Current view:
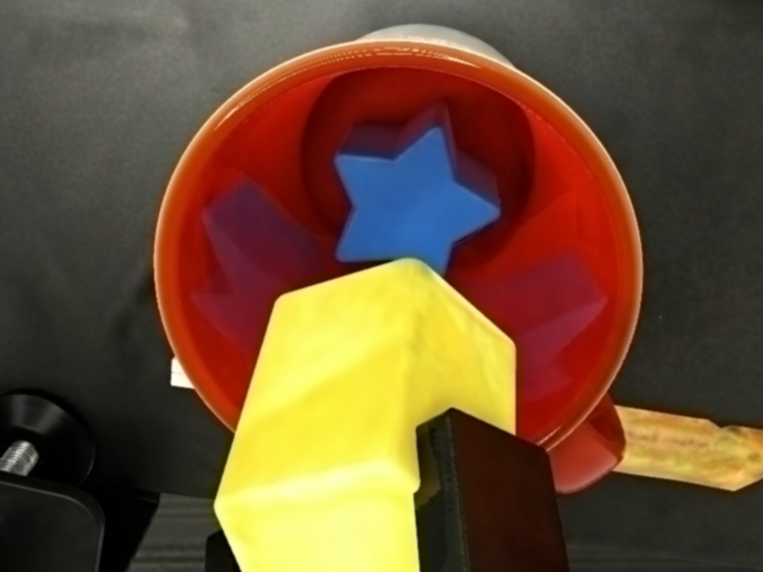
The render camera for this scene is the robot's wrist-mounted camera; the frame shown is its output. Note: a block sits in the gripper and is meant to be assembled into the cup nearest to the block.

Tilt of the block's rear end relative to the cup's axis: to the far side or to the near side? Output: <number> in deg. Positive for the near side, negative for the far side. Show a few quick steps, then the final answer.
If it were straight, the block would be seen about 26° from end-on
It's seen about 46° from end-on
Its rear end leans 46 - 26 = 20° to the far side, so its leading end points to the near side
Answer: -20
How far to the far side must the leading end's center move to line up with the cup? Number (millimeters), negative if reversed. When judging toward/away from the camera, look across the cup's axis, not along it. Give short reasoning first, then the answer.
Leading end at (390, 347), cup at (397, 291)
Gap along the axis ≈ 15.9 mm
Pushed straight in, it lands at (396, 310)
Its miss has a component of 18.4 px to the far side
Scale that way ≈ 5.01 px/mm
Offset = 18.4 / 5.01 = 3.7 mm
Answer: -3.7
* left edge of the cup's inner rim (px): (171, 256)
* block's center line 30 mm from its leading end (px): (368, 497)
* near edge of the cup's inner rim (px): (432, 66)
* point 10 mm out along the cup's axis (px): (393, 313)
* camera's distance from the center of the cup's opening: 16.7 cm
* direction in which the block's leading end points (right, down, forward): [0.07, -0.65, 0.76]
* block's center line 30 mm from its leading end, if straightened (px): (376, 442)
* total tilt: 20 degrees
